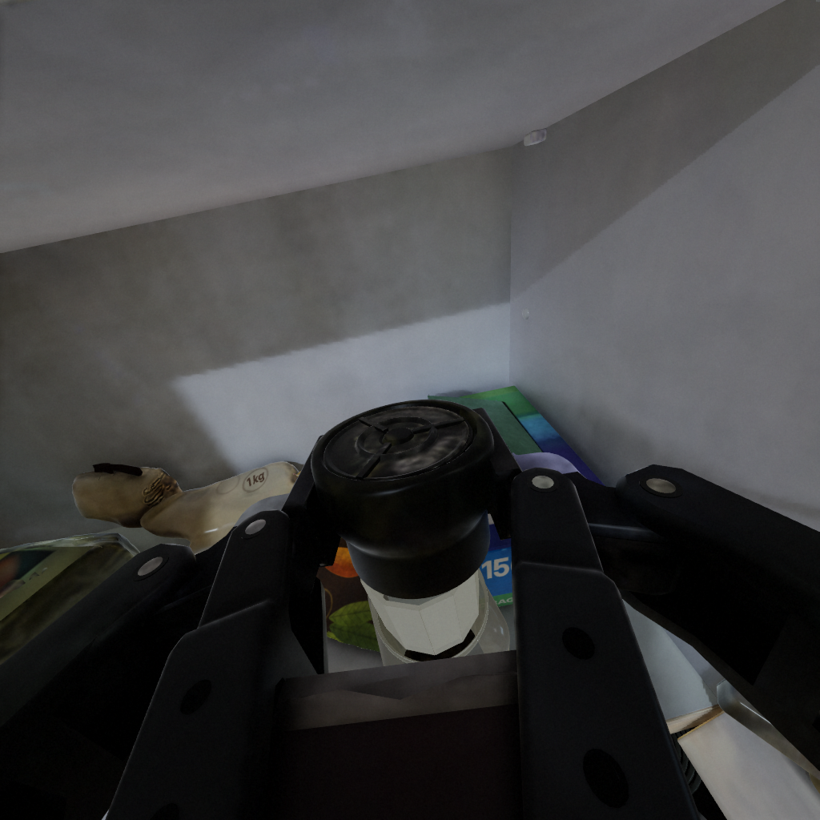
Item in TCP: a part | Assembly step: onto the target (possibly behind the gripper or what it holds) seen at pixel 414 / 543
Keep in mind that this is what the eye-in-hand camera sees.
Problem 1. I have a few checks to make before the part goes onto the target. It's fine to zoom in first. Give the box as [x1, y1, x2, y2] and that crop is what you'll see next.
[220, 330, 560, 670]
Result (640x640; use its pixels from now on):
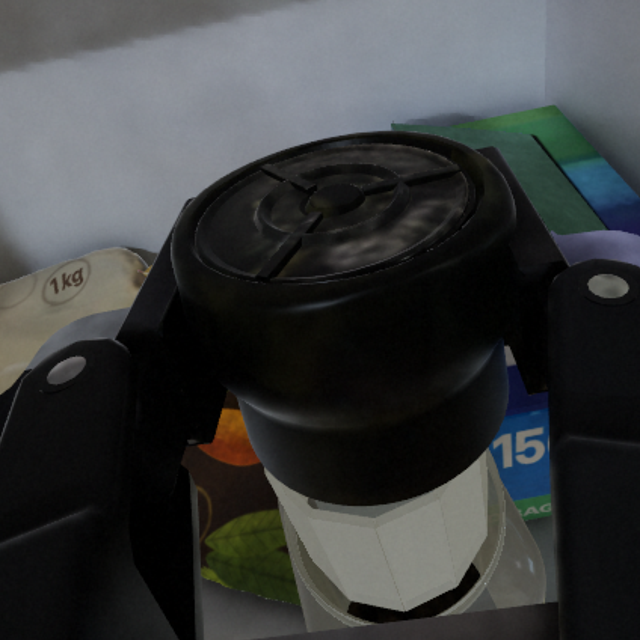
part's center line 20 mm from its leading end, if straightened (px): x=354, y=310

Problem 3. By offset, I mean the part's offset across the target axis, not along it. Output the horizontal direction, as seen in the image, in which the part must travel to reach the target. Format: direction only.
left

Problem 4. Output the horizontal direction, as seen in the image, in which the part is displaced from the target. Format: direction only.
right
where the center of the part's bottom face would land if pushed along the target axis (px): x=378, y=396
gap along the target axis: 4 mm
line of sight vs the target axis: 33 degrees
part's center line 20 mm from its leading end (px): x=354, y=294
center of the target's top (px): x=365, y=400
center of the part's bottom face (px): x=374, y=383

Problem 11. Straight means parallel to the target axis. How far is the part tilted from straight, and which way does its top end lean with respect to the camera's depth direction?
10 degrees, top end away from the camera

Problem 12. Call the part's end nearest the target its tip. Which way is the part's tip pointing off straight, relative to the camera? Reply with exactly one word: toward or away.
toward
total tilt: 10 degrees
